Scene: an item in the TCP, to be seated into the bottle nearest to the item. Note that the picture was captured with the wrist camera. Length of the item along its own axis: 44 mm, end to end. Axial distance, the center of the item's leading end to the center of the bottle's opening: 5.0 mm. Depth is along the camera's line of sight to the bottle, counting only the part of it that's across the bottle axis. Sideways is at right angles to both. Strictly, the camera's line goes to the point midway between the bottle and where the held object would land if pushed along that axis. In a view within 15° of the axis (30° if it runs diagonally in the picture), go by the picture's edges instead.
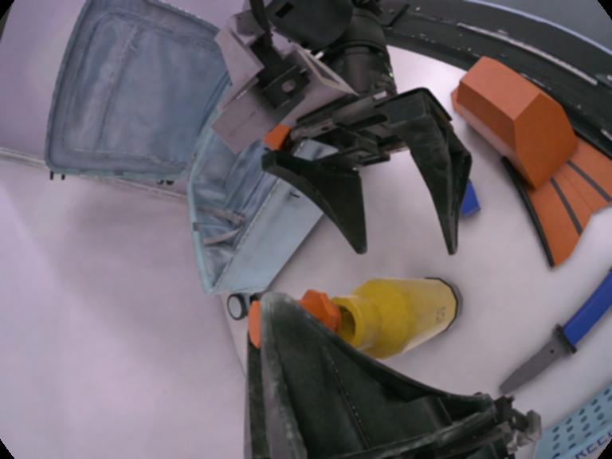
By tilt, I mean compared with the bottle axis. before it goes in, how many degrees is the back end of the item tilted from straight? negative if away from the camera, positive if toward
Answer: -13.9°
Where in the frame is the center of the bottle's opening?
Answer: [338, 326]
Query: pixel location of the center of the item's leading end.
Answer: [331, 318]
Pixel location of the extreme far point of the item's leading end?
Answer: [321, 320]
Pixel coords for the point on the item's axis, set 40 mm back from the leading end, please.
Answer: [262, 324]
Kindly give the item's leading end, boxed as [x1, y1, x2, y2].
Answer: [321, 300, 342, 336]
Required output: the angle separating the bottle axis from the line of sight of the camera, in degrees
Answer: 40.4°
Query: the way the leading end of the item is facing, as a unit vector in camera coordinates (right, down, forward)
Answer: [0.87, 0.09, 0.48]
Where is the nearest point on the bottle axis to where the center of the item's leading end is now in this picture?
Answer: [332, 327]
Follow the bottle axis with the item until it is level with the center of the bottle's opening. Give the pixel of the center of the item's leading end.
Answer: [336, 317]
